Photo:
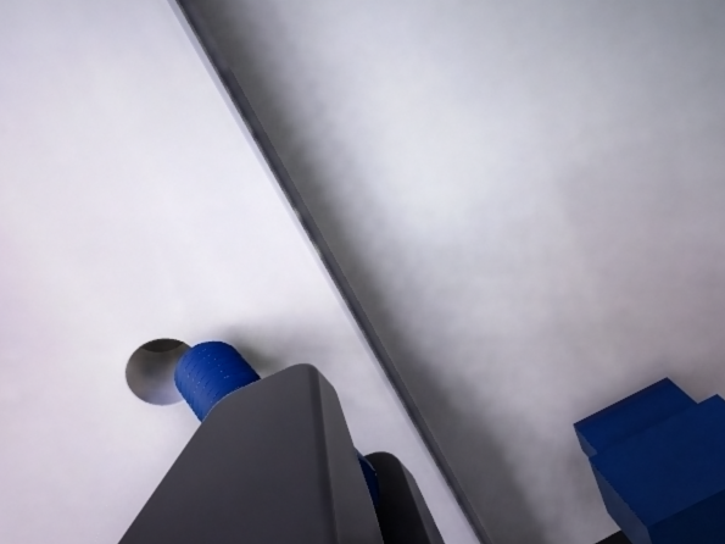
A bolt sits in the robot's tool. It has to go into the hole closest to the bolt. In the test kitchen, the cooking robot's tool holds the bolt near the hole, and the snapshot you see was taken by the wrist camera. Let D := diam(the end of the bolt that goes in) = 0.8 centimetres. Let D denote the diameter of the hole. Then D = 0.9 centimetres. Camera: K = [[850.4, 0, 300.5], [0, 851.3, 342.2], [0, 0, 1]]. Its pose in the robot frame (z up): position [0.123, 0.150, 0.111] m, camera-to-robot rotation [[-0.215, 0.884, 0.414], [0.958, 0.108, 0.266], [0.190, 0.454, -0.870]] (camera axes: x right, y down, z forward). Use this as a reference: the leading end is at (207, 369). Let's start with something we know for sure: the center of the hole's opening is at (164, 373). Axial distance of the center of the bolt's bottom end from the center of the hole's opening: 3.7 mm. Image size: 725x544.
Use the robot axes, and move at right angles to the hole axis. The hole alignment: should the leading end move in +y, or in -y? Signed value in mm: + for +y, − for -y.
-4.3

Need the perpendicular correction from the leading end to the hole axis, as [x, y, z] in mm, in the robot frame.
[3.0, -4.3, 0.0]

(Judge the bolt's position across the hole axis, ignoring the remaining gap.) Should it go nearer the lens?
No

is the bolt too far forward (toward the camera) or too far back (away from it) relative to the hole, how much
too far forward, 1.7 mm

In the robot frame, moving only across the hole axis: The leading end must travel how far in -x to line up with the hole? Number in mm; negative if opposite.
-3.0

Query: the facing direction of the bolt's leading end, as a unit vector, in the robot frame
[0.04, -0.26, -0.96]

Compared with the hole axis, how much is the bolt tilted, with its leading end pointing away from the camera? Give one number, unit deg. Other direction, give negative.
-2
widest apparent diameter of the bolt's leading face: 71 px
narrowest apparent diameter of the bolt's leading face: 57 px
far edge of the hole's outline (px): (170, 405)
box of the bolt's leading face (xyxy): [173, 338, 239, 400]
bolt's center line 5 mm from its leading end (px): (223, 390)
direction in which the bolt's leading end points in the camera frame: [-0.45, -0.43, 0.79]
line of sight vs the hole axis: 29°
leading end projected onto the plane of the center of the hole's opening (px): (204, 354)
